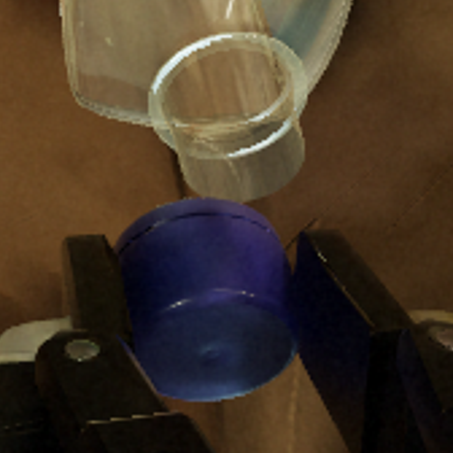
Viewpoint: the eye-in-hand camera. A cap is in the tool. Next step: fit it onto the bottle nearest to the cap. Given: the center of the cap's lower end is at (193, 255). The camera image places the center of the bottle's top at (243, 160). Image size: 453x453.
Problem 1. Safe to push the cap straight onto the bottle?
Not yet. Shift the cap 1.24 cm to the right. Then push it straight on.
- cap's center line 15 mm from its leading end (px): (206, 321)
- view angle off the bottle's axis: 44°
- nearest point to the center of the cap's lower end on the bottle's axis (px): (264, 241)
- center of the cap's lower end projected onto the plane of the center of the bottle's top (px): (178, 174)
